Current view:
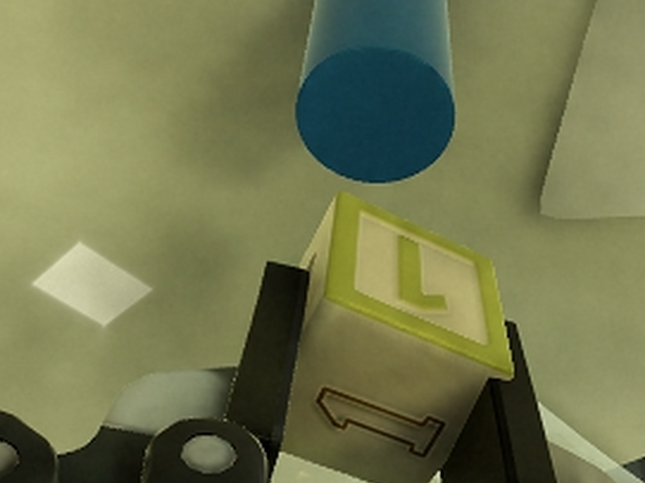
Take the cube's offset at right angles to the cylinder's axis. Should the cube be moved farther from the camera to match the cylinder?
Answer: No
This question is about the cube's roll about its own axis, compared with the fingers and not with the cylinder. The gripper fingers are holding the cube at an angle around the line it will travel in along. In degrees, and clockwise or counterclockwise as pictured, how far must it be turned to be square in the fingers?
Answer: 10.1 degrees, counterclockwise
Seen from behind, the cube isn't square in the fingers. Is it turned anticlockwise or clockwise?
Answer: clockwise
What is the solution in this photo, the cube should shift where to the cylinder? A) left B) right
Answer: A
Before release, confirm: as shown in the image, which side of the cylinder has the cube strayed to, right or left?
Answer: Right
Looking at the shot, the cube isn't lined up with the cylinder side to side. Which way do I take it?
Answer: Left
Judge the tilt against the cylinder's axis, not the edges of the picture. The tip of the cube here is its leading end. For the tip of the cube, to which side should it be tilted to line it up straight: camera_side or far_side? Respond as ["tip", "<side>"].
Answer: ["tip", "camera_side"]
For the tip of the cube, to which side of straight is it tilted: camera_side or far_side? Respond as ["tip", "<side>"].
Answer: ["tip", "far_side"]
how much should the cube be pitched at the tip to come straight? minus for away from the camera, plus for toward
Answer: +10.4°
